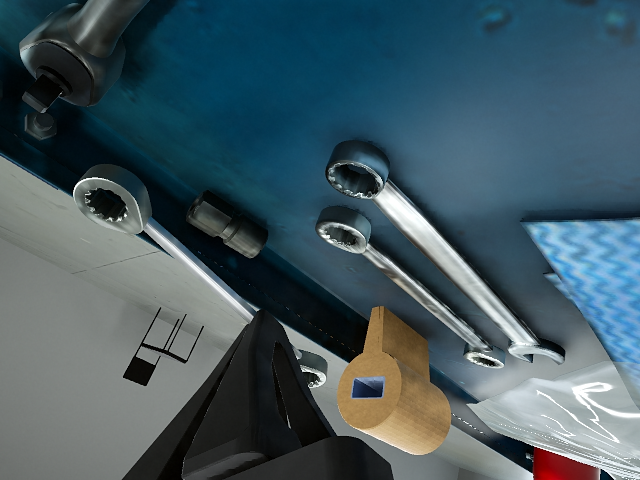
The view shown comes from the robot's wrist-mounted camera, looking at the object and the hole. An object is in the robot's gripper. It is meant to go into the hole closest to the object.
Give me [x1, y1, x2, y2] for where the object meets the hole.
[280, 290, 470, 480]
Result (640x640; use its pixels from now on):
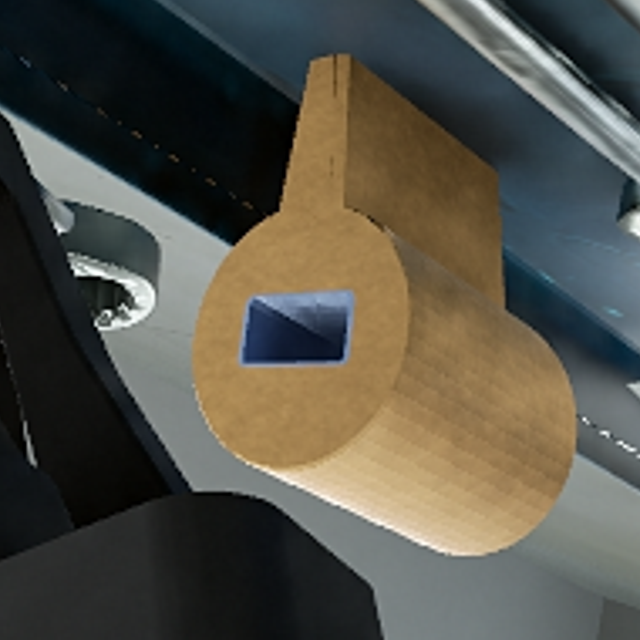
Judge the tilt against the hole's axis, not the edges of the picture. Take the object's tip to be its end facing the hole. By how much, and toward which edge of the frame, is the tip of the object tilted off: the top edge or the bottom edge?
9° toward the bottom edge
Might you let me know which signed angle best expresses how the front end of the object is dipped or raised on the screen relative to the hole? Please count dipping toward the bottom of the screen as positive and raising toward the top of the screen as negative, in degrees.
+9°
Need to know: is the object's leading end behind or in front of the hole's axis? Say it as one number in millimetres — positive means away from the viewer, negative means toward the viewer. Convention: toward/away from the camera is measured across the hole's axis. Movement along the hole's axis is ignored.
-10.6
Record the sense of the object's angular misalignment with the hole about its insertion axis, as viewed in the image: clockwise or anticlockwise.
anticlockwise
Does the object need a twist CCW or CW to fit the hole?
It needs a 14° twist CW.
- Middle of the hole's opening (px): (295, 328)
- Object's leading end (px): (129, 301)
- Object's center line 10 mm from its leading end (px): (88, 265)
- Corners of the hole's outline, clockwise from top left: (250, 298), (350, 293), (343, 361), (241, 363)
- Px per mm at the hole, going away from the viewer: 5.0
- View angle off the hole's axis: 39°
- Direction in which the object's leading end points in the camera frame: [0.54, 0.65, 0.54]
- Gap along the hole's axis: 46.0 mm
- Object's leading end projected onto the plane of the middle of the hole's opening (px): (321, 403)
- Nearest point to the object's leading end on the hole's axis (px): (110, 222)
